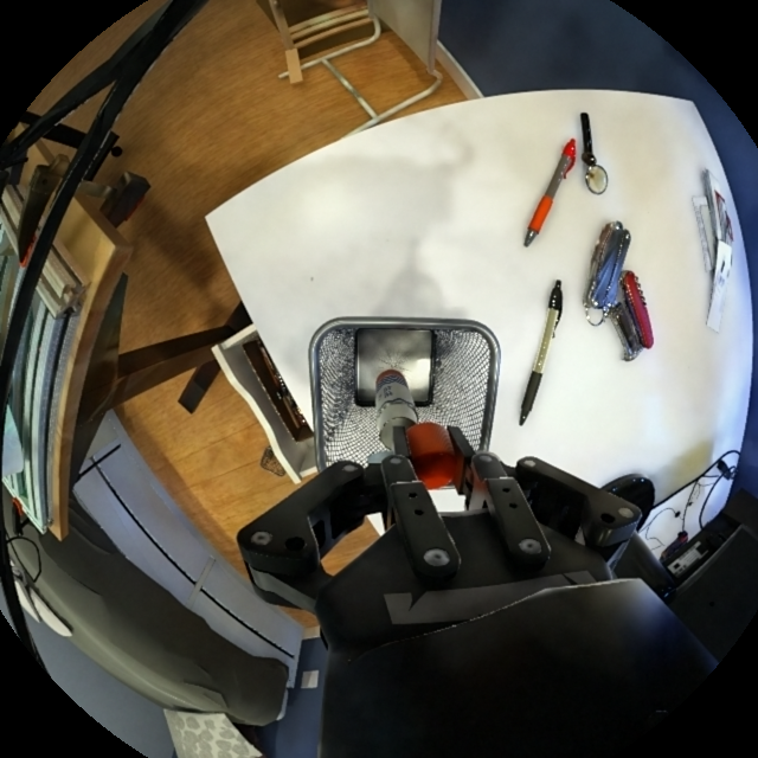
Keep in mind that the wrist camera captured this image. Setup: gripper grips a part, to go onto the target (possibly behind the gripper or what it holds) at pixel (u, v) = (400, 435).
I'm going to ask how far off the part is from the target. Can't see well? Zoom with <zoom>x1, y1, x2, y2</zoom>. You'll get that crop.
<zoom>360, 380, 500, 520</zoom>
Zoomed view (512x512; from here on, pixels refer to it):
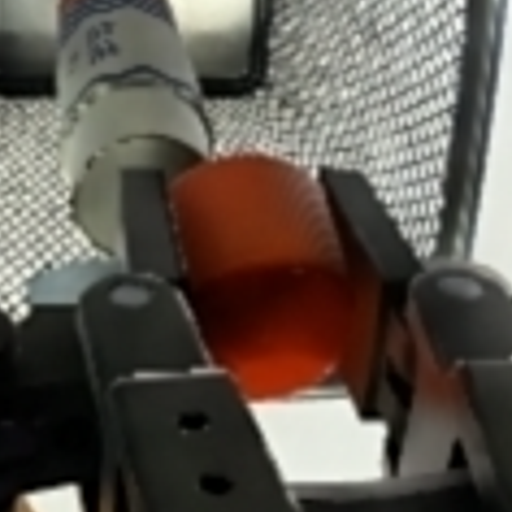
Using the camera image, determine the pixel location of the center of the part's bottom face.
(240, 226)
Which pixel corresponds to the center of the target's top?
(146, 203)
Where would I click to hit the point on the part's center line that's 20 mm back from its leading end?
(260, 316)
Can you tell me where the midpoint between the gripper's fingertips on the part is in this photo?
(236, 230)
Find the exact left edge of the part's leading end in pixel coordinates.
(152, 246)
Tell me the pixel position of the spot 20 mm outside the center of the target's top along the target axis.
(157, 268)
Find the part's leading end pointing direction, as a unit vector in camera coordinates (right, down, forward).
[-0.01, -0.44, 0.90]
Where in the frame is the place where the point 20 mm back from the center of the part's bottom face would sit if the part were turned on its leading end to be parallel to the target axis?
(262, 296)
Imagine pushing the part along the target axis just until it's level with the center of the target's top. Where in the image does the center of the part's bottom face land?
(234, 205)
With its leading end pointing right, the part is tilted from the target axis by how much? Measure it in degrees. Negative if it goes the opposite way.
3
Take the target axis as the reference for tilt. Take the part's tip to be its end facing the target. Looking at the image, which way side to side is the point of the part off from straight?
Right
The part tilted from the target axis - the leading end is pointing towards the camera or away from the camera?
towards
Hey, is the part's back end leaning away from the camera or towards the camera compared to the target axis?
away
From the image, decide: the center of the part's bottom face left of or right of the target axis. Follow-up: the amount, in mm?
right, 13.0 mm
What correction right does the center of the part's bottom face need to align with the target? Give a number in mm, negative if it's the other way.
-13.0
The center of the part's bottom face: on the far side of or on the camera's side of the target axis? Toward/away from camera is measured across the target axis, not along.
far side
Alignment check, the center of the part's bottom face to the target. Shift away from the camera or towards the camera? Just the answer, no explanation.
towards
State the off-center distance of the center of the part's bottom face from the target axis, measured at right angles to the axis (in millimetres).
13.6 mm
